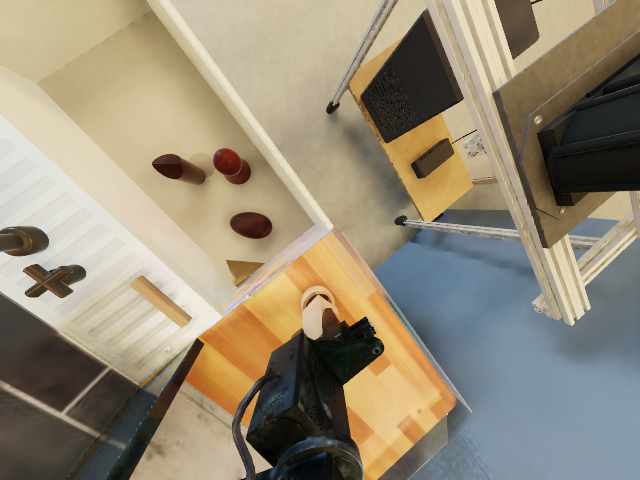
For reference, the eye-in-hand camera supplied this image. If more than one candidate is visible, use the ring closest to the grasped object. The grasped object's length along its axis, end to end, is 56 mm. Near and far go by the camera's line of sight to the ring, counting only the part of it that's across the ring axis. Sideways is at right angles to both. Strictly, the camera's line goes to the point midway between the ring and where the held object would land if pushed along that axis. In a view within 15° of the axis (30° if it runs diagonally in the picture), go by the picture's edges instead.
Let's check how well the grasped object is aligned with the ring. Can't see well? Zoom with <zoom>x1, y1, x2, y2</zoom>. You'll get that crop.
<zoom>260, 270, 360, 370</zoom>
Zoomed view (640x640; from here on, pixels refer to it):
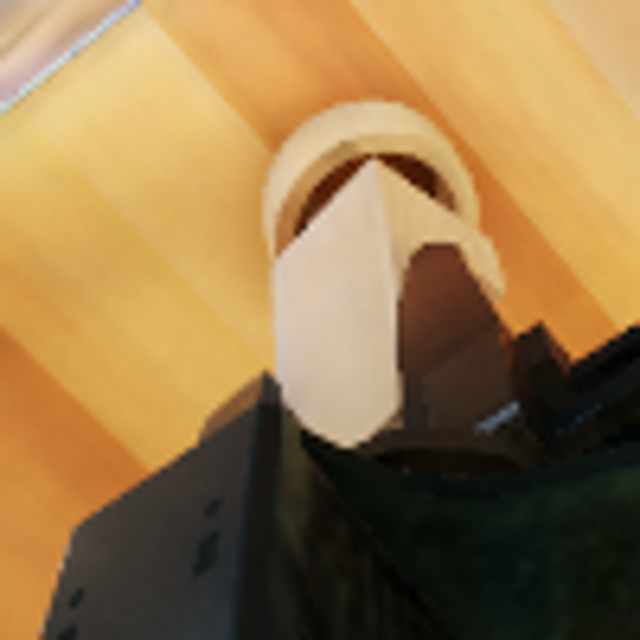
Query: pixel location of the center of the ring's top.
(378, 231)
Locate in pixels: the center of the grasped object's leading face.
(382, 252)
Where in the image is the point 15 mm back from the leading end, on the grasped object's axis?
(392, 308)
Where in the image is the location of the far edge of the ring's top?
(415, 317)
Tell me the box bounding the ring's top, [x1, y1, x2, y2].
[272, 131, 479, 329]
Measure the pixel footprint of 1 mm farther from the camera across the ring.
4.8
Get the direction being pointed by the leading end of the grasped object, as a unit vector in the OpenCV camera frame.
[-0.11, -0.29, 0.95]
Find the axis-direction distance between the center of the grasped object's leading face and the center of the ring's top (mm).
8 mm
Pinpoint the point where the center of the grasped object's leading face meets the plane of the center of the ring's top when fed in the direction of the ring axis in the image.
(374, 231)
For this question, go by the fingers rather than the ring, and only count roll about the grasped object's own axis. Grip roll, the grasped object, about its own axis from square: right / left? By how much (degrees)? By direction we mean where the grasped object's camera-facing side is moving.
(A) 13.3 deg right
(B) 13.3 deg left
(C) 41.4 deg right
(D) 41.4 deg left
B
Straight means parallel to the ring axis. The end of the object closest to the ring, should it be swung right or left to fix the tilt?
It should be swung left.
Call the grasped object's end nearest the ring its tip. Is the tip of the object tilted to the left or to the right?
The tip is tilted to the right.
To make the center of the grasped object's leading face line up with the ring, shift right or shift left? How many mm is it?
Right, 1 mm
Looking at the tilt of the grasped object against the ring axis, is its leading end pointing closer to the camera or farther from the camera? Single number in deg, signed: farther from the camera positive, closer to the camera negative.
-4.2
